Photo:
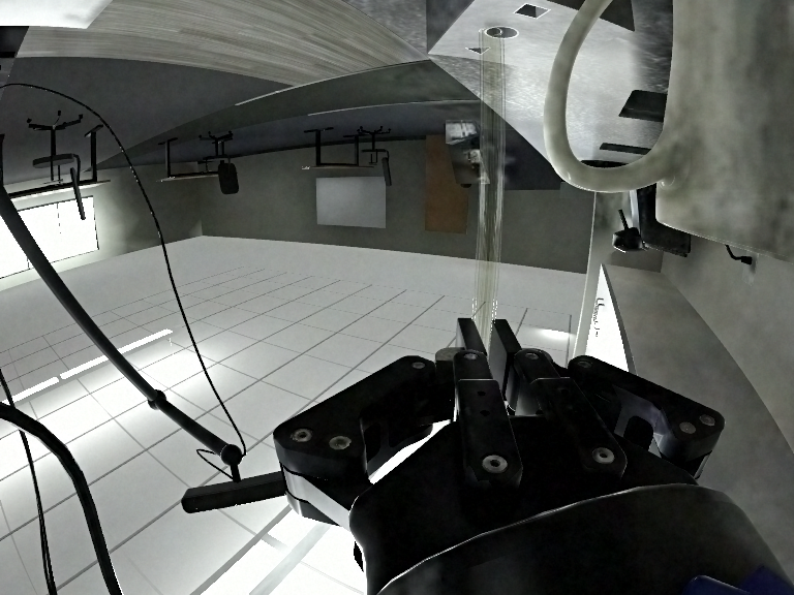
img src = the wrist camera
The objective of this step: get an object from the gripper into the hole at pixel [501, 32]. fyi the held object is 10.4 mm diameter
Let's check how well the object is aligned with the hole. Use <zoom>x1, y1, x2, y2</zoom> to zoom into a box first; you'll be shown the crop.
<zoom>410, 0, 550, 140</zoom>
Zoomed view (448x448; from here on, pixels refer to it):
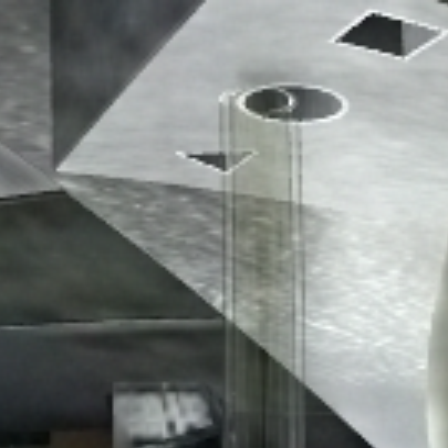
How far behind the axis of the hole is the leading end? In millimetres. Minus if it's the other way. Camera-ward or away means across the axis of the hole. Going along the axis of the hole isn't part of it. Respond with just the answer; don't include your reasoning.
-8.6
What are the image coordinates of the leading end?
[258, 99]
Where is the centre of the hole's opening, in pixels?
[293, 104]
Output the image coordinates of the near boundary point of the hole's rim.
[293, 86]
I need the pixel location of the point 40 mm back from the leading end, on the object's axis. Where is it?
[264, 378]
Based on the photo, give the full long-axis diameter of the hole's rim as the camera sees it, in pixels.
99 px
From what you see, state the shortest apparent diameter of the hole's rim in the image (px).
35 px
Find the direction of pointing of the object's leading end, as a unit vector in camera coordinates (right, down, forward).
[0.01, -0.95, -0.30]
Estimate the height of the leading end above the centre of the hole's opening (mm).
3.0 mm
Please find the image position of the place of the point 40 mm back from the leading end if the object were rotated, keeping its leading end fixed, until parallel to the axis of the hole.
[263, 379]
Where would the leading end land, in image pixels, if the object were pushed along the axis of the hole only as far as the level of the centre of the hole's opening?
[258, 80]
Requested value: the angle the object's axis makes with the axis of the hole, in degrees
1 degree
